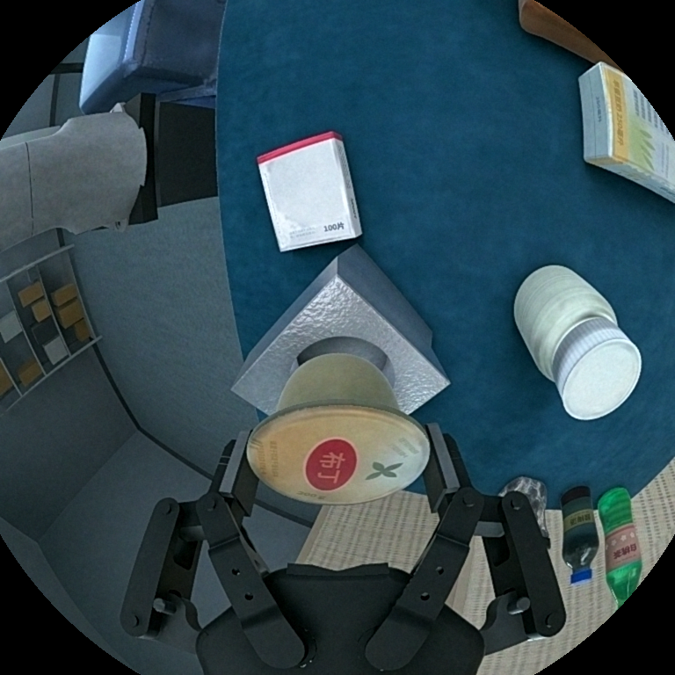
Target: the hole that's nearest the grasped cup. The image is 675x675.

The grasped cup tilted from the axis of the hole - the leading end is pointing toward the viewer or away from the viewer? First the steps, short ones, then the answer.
If it were straight, the grasped cup would be seen about 40° from end-on
It's seen about 41° from end-on
Its rear end leans 41 - 40 = 1° away from the viewer, so its leading end points toward the viewer
Final answer: Toward
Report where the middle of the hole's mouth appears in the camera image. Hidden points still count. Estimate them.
(342, 383)
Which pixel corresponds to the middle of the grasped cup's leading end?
(337, 392)
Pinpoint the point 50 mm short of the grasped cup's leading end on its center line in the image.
(338, 469)
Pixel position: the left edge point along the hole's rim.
(289, 382)
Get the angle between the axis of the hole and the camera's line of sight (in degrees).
38°
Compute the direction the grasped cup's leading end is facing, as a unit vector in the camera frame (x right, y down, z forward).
[-0.01, -0.50, 0.87]
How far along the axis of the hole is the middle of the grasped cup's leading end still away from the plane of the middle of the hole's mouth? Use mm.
11.5 mm
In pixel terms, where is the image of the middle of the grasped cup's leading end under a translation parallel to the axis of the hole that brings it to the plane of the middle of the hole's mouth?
(337, 379)
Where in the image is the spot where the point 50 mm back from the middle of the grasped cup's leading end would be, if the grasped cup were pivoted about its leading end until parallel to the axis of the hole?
(337, 467)
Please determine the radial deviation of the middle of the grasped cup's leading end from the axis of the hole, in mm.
3.8 mm
